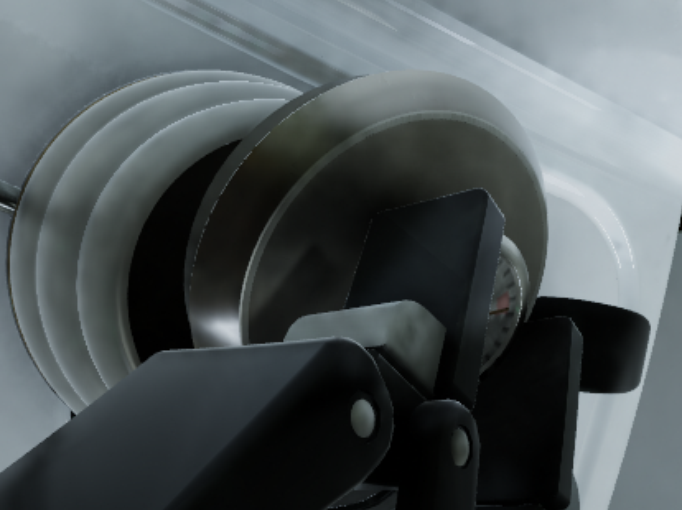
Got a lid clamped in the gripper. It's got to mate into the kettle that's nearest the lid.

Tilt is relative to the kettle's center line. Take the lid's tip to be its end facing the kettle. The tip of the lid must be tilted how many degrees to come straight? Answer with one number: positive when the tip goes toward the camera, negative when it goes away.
-12°
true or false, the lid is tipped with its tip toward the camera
true
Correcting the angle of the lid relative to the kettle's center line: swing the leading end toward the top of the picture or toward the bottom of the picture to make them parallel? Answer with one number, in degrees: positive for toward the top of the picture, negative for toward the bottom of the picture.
-18
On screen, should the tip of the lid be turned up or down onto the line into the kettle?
down
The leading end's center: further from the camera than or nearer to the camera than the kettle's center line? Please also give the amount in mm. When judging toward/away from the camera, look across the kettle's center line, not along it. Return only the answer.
4.7 mm further
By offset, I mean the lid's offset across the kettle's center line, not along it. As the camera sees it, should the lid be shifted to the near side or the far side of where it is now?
the near side
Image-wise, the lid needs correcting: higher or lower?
Lower
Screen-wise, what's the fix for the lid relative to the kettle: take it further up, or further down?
Take it further down on the screen.
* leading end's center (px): [365, 257]
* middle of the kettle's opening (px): [299, 297]
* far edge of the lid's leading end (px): [499, 266]
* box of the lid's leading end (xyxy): [185, 74, 507, 415]
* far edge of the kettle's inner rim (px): [448, 316]
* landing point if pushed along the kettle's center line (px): [325, 254]
